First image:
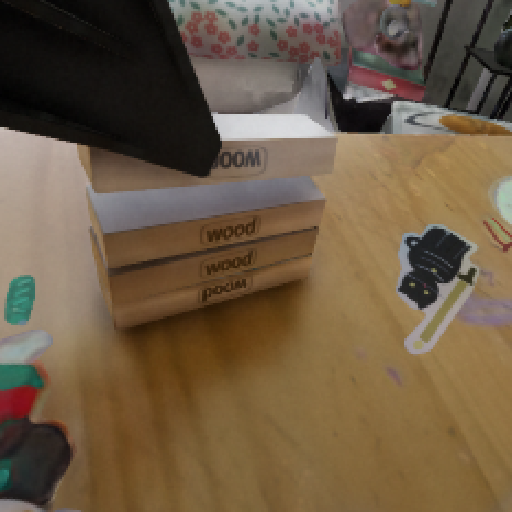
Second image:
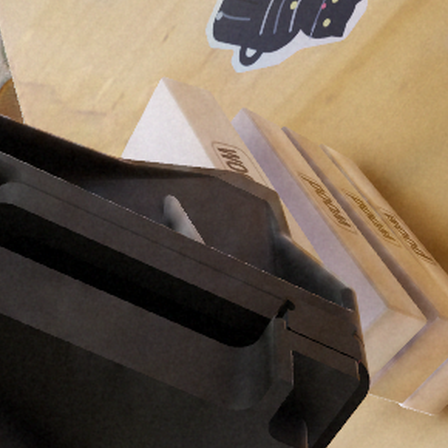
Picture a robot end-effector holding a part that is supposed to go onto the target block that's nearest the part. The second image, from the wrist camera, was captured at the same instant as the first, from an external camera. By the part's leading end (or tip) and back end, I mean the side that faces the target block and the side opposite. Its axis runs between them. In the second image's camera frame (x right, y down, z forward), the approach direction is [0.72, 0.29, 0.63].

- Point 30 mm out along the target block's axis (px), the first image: (224, 115)
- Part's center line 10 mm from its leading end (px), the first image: (220, 139)
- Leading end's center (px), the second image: (242, 220)
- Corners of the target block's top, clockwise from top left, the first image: (82, 183), (299, 162), (329, 199), (101, 236)

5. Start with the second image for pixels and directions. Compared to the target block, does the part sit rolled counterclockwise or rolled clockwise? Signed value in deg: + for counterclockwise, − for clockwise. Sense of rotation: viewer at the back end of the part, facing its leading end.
0
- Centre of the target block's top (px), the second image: (273, 231)
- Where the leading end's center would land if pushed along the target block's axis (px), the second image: (272, 233)
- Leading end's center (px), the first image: (219, 167)
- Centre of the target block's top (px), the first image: (219, 192)

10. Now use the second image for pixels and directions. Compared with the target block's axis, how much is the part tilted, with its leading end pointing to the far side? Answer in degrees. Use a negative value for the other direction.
-6
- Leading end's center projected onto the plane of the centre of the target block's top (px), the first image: (218, 191)

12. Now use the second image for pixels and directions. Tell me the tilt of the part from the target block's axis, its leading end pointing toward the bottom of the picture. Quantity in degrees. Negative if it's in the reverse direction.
-9

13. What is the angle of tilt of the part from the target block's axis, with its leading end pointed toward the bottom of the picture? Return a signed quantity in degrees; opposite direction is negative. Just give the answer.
-9
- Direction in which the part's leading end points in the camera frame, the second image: [0.84, 0.17, 0.52]
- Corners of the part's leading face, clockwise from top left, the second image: (210, 89), (344, 292), (281, 380), (167, 168)

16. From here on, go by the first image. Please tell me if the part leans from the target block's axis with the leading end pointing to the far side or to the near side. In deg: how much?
Near side, 11 degrees
